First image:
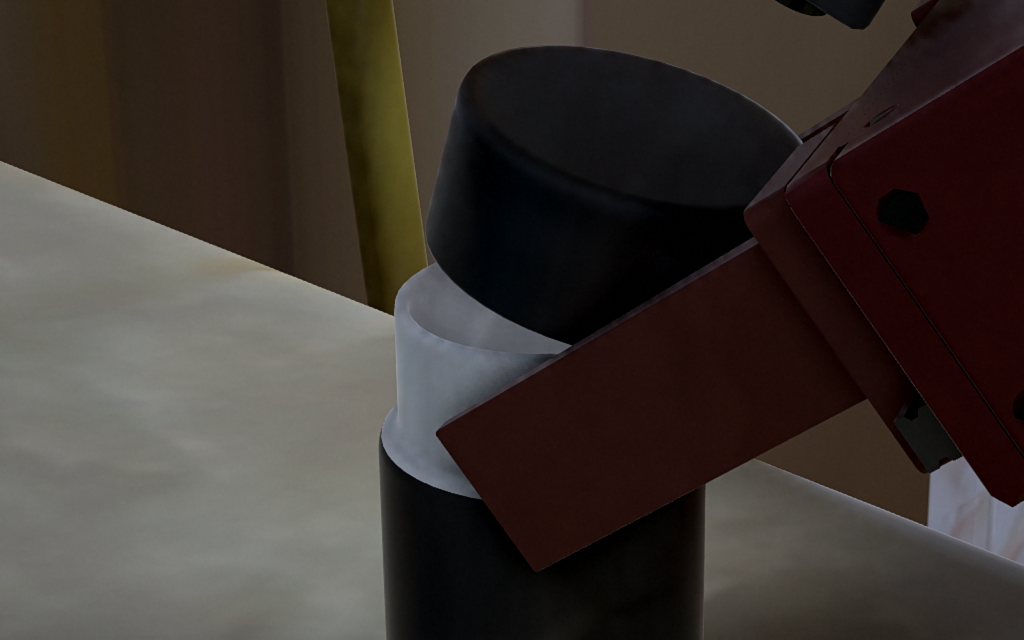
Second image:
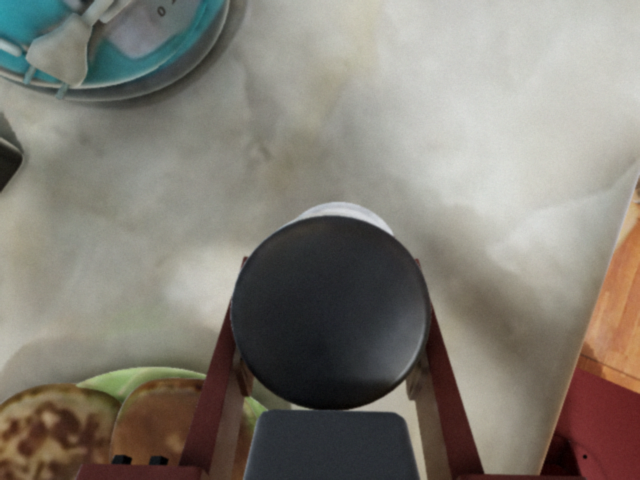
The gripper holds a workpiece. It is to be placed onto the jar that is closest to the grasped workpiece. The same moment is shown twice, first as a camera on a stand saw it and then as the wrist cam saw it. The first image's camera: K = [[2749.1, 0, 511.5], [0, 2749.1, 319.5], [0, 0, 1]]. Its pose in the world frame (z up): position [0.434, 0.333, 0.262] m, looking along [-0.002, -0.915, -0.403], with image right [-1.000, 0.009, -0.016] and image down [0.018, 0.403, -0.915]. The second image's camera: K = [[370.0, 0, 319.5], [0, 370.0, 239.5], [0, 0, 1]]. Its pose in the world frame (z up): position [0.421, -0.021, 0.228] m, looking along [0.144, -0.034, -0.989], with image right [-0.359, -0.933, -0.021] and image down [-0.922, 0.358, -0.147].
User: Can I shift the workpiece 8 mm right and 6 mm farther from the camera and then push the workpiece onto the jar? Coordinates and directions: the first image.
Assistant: No. That move goes the wrong way. Swing the workpiece's top 14° left and 5° farther from the camera, pivoting on its lower end. Move the workpiece 8 mm left and 6 mm farther from the camera. Then push it straight on.
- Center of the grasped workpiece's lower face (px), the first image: [599, 266]
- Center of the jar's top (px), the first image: [540, 297]
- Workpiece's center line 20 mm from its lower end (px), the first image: [635, 140]
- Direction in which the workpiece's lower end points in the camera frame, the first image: [-0.23, 0.85, 0.47]
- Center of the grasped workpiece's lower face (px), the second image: [329, 293]
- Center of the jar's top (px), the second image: [338, 263]
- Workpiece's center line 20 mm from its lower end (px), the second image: [330, 314]
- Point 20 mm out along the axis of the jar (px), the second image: [340, 257]
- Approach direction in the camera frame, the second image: [0.02, 0.15, 0.99]
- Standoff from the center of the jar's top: 7 mm
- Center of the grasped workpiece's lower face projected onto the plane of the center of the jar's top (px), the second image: [329, 293]
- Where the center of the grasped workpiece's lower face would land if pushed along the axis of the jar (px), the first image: [599, 314]
